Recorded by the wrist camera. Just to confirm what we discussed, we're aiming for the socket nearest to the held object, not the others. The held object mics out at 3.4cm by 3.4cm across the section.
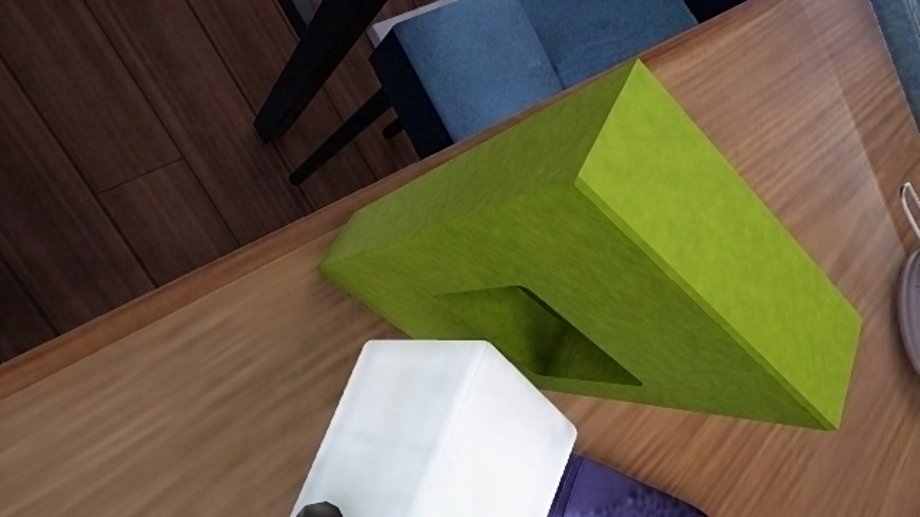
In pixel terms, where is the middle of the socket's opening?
(530, 337)
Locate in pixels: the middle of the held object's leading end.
(471, 381)
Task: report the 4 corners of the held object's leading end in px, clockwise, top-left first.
(364, 336), (489, 335), (582, 429), (458, 413)
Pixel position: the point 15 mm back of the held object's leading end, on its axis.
(442, 452)
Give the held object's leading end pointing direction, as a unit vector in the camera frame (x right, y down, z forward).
[0.37, -0.78, 0.51]
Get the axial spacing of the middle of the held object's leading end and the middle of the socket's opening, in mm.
14.1
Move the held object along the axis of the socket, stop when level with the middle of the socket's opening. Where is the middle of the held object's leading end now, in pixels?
(501, 323)
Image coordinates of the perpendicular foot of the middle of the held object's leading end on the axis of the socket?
(501, 397)
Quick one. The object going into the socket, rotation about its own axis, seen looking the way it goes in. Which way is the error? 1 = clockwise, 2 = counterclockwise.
1
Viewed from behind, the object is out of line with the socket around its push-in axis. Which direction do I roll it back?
Counterclockwise
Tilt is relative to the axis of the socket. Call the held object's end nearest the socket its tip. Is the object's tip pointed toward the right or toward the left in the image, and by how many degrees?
Toward the left, 5.3°
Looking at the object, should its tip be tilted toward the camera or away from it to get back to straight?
toward
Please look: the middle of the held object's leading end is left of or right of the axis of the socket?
Left
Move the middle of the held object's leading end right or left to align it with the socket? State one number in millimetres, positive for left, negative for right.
-6.8
